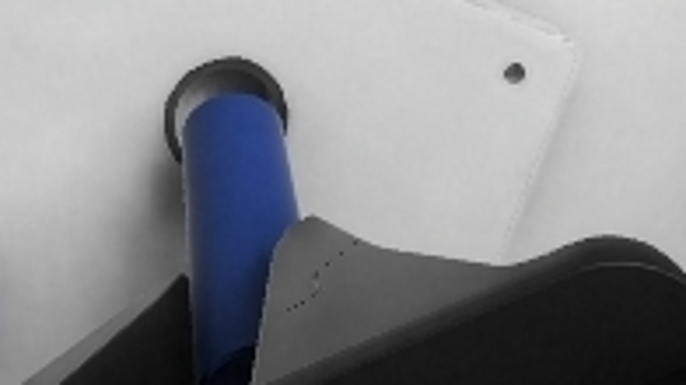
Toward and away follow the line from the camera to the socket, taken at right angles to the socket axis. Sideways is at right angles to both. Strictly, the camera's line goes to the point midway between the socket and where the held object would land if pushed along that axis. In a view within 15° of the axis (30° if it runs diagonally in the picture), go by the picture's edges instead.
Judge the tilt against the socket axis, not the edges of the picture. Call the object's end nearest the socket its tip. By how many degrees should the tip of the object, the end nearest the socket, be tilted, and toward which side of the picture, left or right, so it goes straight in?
13° to the left

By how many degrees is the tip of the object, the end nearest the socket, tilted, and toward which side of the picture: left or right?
13° to the right

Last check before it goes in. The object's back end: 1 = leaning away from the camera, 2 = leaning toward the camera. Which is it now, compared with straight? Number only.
1

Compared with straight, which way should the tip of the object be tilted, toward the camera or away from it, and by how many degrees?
Away from the camera, 16°

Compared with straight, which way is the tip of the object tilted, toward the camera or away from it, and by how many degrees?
Toward the camera, 16°
